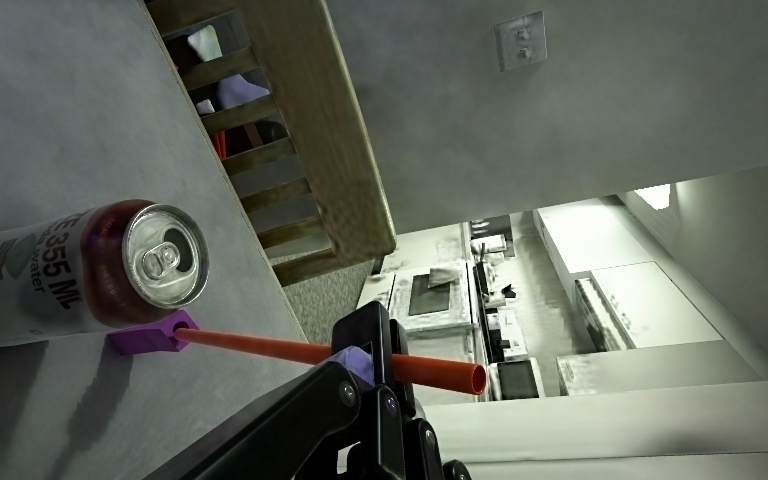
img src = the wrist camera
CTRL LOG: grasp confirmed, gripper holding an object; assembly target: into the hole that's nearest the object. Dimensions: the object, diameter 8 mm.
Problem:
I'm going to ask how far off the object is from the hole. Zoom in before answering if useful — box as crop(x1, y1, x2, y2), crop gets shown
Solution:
crop(140, 270, 240, 370)
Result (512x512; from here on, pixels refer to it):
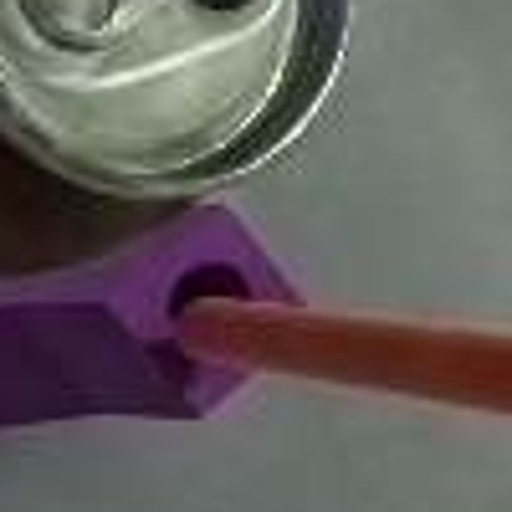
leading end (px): [205, 327]
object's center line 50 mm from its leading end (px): [358, 351]
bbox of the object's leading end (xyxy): [172, 296, 237, 358]
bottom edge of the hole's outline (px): [206, 344]
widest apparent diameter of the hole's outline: 86 px
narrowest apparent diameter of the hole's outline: 77 px
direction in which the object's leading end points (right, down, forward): [-0.71, 0.11, 0.69]
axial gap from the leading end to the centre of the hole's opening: 4.0 mm
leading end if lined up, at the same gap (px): [224, 303]
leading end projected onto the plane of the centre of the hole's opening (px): [191, 327]
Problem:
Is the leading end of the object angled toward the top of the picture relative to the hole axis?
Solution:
yes
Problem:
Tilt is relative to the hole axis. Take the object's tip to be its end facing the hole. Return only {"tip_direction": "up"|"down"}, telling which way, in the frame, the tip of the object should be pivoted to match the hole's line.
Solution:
{"tip_direction": "down"}
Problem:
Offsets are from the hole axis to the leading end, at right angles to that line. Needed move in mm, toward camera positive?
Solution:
-2.1 mm
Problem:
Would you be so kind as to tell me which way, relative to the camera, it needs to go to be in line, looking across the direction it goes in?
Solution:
Away from the camera
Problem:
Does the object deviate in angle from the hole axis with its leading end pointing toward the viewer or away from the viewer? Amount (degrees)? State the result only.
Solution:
away, 5 deg
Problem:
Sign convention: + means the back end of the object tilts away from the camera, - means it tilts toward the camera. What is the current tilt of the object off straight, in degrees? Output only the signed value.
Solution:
-5
